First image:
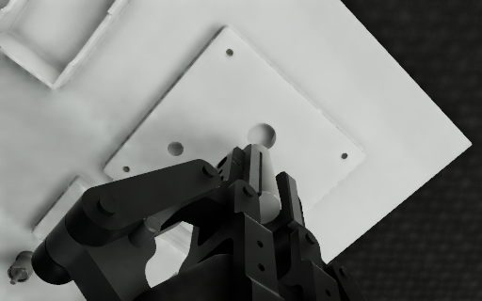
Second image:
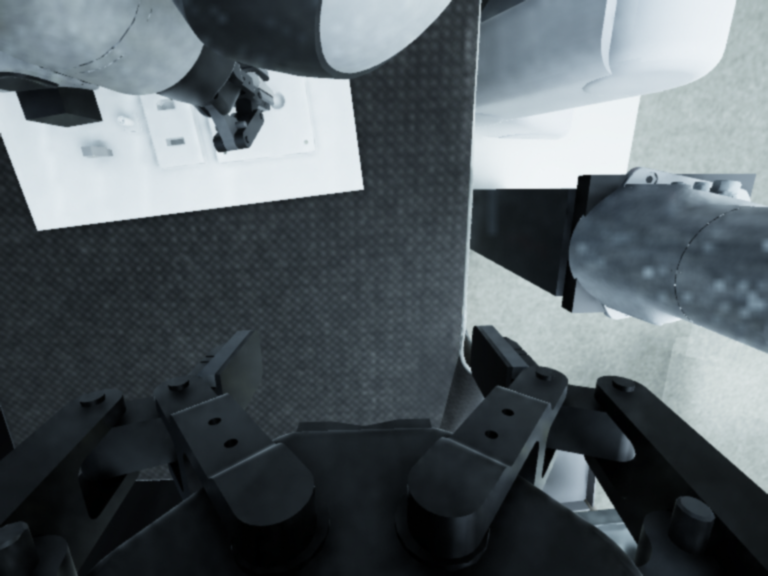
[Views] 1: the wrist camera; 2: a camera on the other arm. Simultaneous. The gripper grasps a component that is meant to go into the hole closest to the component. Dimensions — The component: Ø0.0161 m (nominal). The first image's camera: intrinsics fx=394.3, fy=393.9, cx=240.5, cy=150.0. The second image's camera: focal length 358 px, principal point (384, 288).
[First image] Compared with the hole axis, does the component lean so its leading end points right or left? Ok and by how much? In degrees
right, 0.9 deg
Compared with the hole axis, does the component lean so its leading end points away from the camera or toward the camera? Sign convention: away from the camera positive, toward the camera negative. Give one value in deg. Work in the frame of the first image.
0.0
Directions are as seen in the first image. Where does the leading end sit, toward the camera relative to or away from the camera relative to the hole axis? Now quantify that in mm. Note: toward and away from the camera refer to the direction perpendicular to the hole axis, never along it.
away, 2.8 mm
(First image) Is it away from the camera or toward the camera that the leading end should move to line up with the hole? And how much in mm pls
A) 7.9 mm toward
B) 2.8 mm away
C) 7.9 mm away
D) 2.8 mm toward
D
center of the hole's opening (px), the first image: (260, 137)
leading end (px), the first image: (255, 157)
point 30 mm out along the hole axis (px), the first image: (266, 160)
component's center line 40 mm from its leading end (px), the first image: (260, 196)
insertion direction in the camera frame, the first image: [-0.04, -0.41, 0.91]
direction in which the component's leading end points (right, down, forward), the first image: [-0.03, -0.42, 0.91]
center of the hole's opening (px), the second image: (276, 100)
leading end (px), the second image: (266, 95)
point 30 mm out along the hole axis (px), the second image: (269, 92)
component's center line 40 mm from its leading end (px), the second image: (254, 84)
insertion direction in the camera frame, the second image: [-0.05, -0.26, 0.96]
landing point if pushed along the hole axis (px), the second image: (271, 100)
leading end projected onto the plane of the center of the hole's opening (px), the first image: (253, 143)
